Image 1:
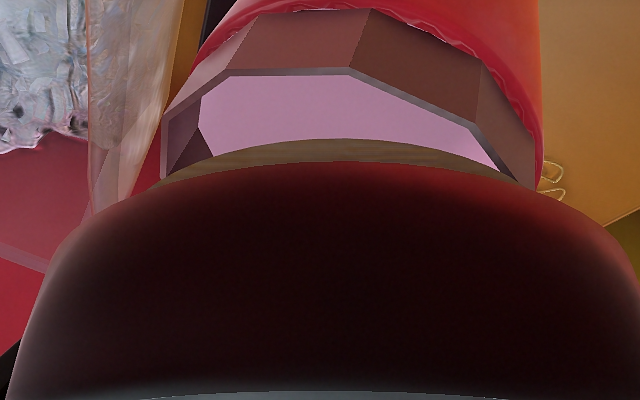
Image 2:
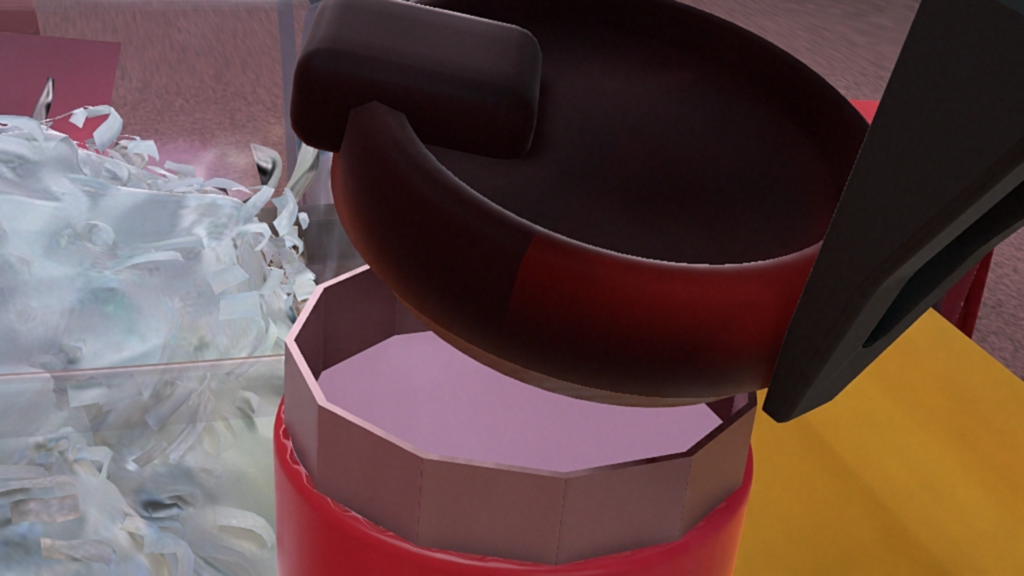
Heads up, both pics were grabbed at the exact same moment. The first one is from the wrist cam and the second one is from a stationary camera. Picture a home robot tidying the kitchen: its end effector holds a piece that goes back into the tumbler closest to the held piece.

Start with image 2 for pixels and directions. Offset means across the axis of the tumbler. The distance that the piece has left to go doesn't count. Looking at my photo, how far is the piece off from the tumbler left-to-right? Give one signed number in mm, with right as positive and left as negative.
+8.8 mm

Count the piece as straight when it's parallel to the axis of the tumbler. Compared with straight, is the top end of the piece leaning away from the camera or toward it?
Toward

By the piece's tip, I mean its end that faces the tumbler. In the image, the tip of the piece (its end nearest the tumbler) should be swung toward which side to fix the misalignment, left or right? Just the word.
right

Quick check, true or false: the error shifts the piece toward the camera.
False

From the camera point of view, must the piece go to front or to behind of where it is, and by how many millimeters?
To front, 2.4 mm
